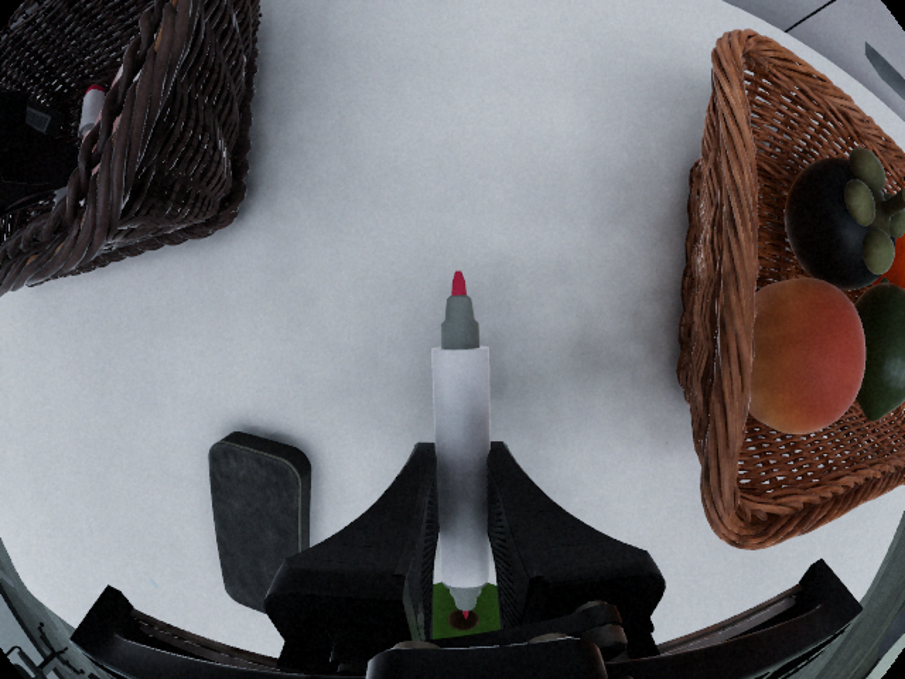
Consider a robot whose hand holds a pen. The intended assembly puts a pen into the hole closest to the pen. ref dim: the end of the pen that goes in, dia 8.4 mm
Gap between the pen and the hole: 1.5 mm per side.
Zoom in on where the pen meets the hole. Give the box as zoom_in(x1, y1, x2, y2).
zoom_in(400, 529, 550, 679)
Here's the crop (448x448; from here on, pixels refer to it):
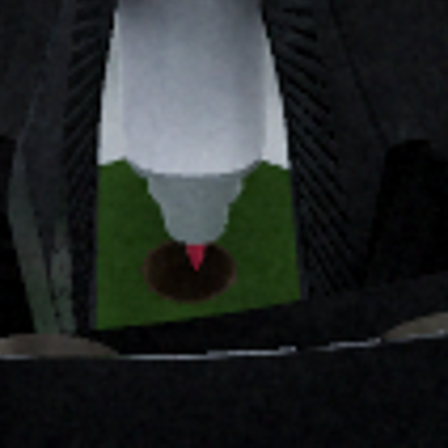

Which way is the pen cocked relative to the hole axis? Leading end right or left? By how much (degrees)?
1° right

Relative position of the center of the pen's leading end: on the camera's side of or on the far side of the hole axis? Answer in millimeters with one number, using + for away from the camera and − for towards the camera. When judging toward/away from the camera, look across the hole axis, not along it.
-4.1

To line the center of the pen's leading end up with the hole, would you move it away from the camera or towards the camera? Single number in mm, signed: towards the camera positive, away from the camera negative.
-4.1

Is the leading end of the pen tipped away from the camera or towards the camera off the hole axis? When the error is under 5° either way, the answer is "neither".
neither

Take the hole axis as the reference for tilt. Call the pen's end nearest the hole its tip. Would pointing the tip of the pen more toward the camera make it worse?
Yes

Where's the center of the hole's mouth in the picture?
(189, 269)

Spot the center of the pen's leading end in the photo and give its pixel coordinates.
(196, 267)

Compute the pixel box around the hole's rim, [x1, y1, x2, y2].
[145, 240, 232, 299]

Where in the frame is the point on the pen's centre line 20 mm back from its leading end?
(194, 154)

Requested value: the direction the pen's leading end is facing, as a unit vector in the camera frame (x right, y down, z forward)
[0.03, 1.00, 0.05]

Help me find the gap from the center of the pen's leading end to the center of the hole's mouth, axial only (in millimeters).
5.0

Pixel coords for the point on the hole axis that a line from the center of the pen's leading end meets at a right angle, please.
(189, 245)

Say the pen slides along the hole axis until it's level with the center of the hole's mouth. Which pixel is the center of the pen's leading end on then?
(196, 291)

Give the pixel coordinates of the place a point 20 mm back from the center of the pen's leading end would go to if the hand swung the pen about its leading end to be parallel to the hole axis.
(198, 159)

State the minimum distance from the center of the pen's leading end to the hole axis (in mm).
4.2
